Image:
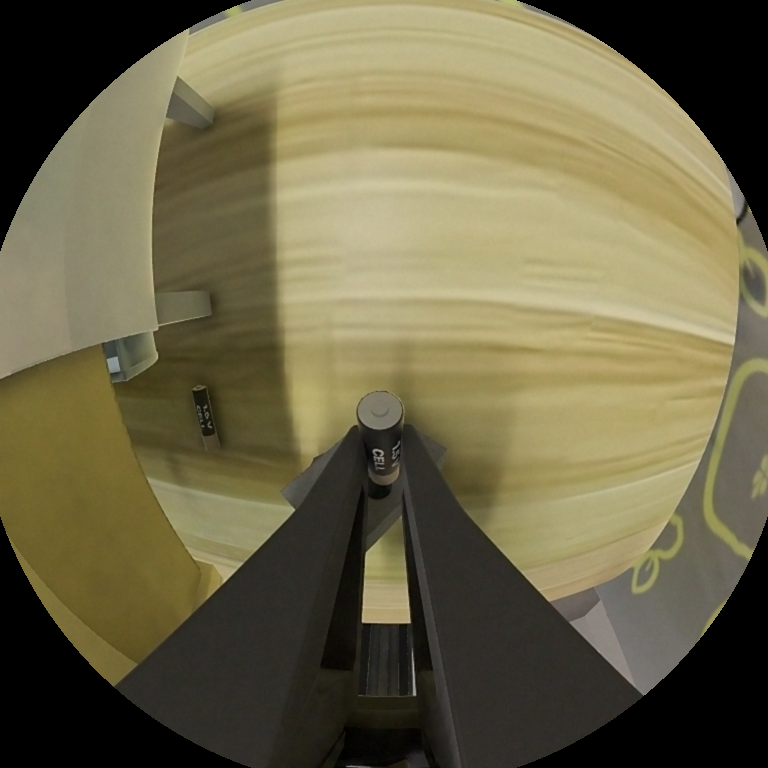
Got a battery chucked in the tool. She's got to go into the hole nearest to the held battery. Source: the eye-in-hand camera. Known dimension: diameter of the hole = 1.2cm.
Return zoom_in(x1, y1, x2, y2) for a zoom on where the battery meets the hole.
zoom_in(300, 360, 480, 540)
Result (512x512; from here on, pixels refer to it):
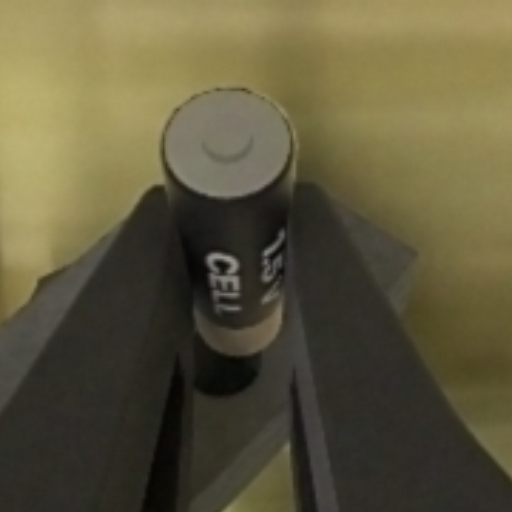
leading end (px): (238, 316)
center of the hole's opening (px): (221, 360)
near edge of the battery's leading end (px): (245, 356)
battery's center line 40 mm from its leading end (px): (228, 162)
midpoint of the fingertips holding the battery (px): (236, 225)
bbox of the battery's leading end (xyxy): [196, 277, 281, 357]
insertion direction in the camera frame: [0.06, 0.71, 0.70]
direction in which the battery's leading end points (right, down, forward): [0.02, 0.58, 0.82]
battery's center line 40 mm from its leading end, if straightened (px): (209, 91)
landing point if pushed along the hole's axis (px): (247, 380)
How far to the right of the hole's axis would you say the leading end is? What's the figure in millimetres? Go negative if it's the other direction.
3
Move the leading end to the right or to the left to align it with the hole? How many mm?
left, 3 mm
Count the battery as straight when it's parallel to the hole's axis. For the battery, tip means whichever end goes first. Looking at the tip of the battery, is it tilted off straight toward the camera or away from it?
Away
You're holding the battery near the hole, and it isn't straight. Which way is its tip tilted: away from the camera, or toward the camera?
away
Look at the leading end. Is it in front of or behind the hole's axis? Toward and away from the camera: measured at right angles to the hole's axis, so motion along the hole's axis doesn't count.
in front
